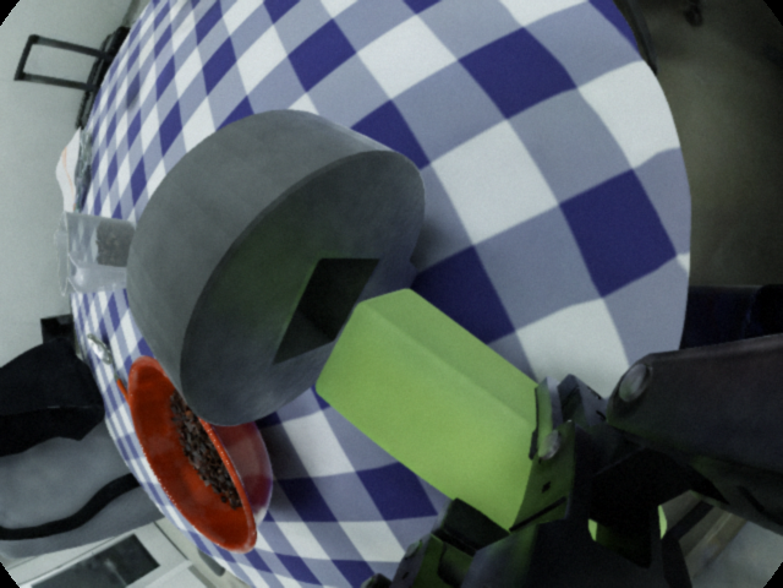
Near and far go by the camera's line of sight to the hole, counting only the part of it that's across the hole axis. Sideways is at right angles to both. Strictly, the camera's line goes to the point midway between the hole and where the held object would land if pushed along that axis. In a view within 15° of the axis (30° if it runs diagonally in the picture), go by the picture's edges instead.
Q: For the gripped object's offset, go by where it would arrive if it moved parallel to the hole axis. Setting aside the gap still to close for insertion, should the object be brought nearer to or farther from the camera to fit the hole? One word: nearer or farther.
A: nearer

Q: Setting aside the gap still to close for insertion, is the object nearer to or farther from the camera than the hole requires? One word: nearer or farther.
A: farther
